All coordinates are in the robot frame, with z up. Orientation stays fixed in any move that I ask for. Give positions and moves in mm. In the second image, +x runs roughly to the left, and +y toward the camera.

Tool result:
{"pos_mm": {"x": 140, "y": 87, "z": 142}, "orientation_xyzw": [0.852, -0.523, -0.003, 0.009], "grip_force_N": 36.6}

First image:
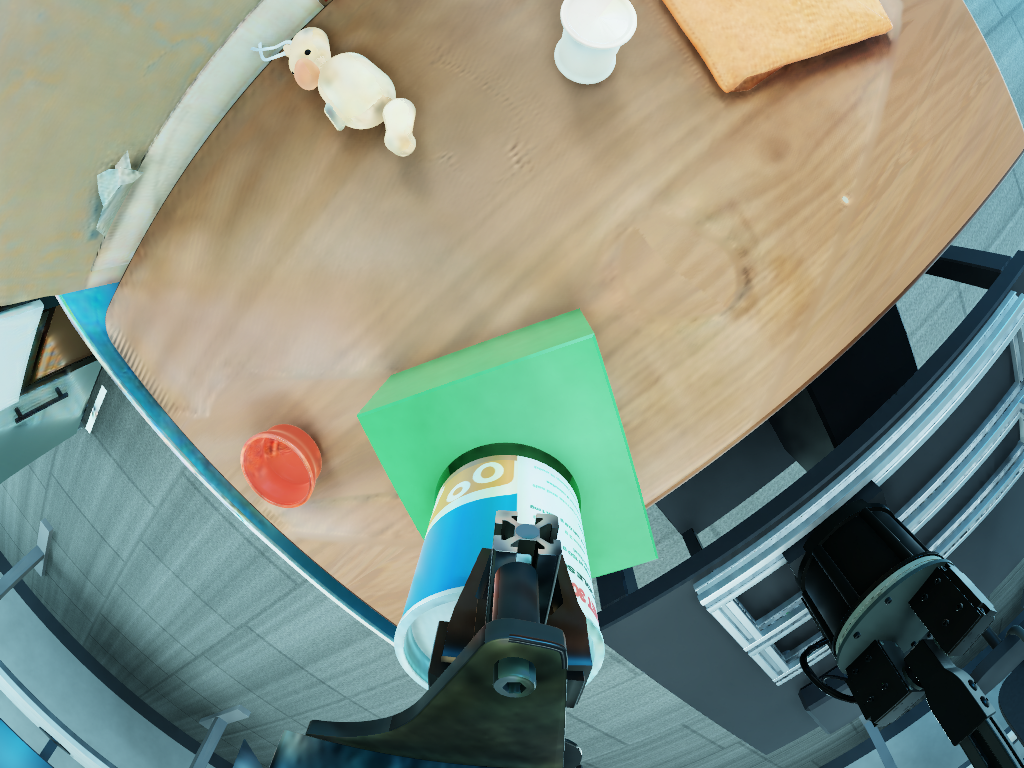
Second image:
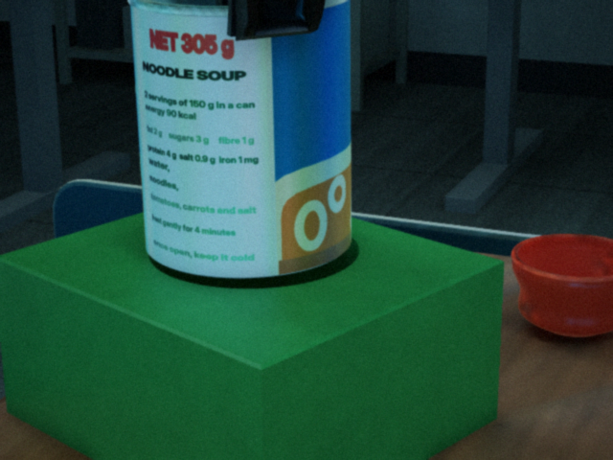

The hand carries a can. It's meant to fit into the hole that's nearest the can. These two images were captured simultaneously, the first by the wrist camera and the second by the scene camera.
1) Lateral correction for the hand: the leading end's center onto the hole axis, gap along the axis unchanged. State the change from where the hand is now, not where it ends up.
{"x": -2, "y": 4, "z": 0}
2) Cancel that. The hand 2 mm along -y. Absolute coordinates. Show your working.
Now at {"x": 140, "y": 87, "z": 142}
Move by {"x": 0, "y": -2, "z": 0}
x: 140 + 0 = 140
y: 87 - 2 = 85
z: 142 + 0 = 142
=> {"x": 140, "y": 85, "z": 142}
